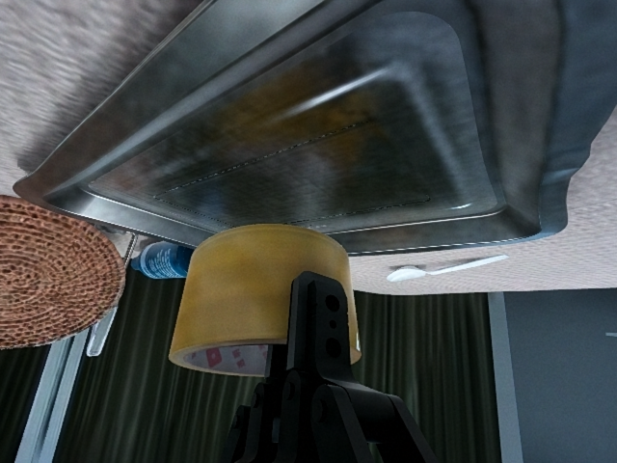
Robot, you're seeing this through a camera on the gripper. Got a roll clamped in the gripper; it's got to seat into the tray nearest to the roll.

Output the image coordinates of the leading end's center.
(271,269)
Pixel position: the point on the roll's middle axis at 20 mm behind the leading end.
(269,301)
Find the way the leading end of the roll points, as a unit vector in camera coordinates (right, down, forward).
[-0.03, -0.82, 0.57]
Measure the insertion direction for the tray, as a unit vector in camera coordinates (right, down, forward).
[0.08, -0.96, 0.28]
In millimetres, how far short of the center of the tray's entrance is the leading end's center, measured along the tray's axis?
25.1 mm
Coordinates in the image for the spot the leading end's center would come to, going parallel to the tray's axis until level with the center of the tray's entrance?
(275,229)
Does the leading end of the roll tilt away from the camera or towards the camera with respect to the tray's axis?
Away
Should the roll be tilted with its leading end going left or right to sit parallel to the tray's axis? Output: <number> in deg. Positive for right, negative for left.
+3.3
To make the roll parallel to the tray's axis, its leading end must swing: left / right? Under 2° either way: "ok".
Right
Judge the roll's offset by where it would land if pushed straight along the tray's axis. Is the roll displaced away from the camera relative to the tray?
Yes
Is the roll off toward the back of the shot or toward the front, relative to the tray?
Toward the back
